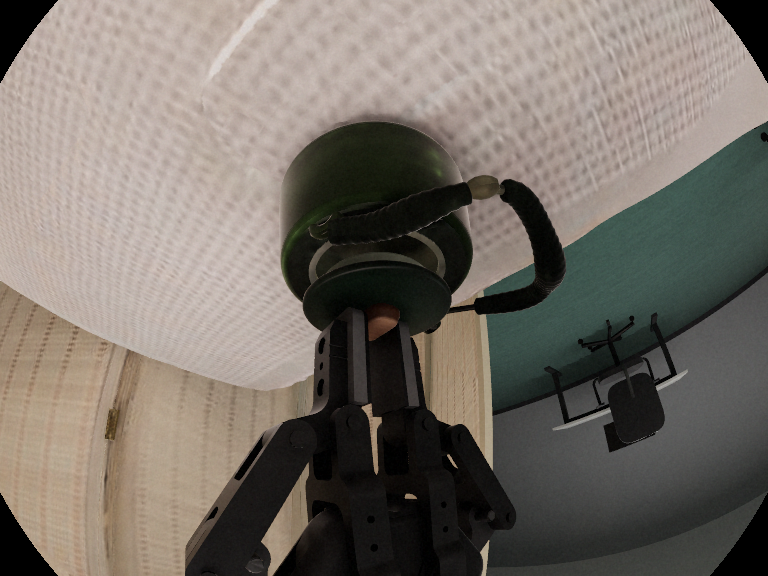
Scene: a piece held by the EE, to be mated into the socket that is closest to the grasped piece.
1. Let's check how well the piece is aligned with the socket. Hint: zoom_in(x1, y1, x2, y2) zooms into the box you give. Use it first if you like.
zoom_in(250, 150, 480, 380)
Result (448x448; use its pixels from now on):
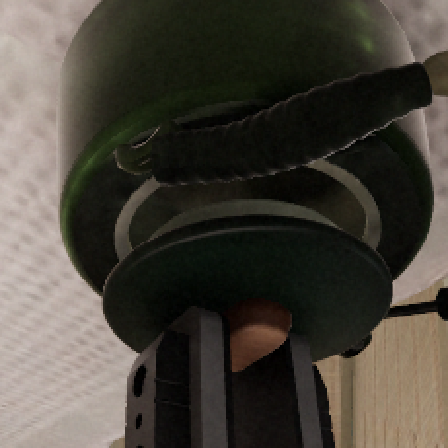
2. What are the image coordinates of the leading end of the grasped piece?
x=245, y=265
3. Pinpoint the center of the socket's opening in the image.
x=248, y=248
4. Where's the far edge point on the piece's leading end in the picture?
x=249, y=317
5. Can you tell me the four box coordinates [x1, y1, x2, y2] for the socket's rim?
[127, 161, 368, 311]
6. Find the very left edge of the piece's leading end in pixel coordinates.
x=141, y=272
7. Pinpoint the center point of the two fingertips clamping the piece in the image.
x=229, y=368
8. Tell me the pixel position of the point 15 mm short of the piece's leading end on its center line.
x=249, y=324
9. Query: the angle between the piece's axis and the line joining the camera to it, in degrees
56
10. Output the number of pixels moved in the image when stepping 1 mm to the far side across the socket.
2.8
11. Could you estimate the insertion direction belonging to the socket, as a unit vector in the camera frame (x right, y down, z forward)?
[-0.07, -0.81, 0.58]
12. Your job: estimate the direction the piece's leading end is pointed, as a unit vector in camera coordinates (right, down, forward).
[-0.06, -0.83, 0.56]
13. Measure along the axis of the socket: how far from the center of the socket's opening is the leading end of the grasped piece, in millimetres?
3 mm
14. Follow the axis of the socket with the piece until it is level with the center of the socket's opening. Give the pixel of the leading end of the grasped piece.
x=245, y=256
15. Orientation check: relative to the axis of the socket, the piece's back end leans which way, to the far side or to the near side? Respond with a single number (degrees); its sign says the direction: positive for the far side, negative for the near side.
2
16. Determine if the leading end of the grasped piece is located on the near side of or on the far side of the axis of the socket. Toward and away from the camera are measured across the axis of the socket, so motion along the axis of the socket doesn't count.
far side
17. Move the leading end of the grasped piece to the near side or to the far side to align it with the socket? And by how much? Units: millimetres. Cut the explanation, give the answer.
3 mm to the near side
